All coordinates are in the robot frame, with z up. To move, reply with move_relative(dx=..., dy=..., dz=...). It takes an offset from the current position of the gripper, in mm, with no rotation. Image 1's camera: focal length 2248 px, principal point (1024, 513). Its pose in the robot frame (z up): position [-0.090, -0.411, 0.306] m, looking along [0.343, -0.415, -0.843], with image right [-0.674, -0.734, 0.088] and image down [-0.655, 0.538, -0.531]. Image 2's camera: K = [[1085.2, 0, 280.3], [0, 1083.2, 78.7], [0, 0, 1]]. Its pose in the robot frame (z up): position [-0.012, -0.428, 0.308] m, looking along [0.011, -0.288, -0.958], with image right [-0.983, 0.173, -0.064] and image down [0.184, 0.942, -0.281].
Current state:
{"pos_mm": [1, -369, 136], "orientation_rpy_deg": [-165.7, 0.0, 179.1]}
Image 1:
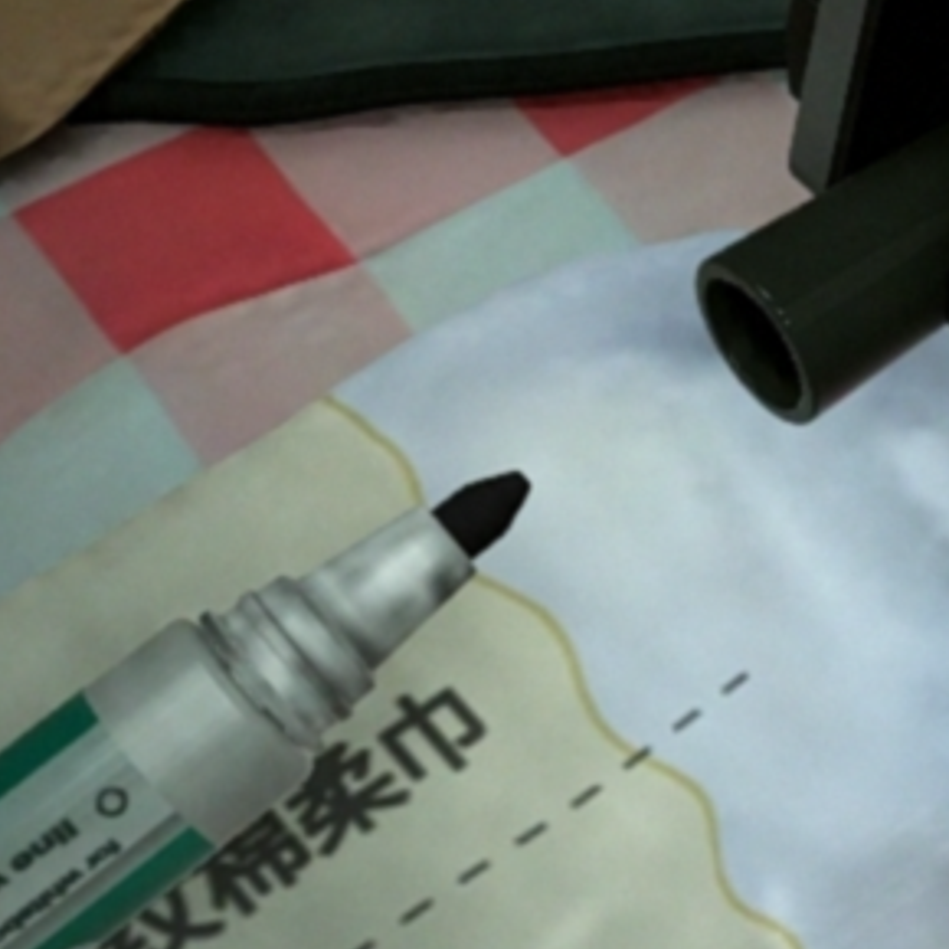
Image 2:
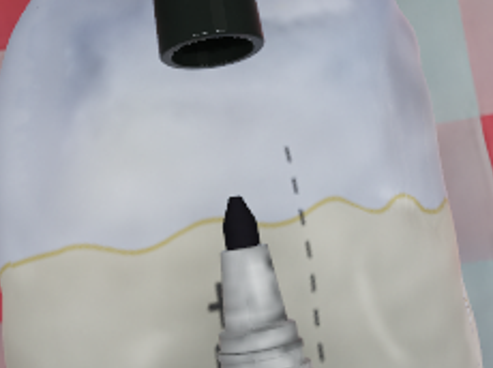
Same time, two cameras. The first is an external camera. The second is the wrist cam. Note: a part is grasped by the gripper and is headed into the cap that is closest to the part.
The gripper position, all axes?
[1, -369, 136]
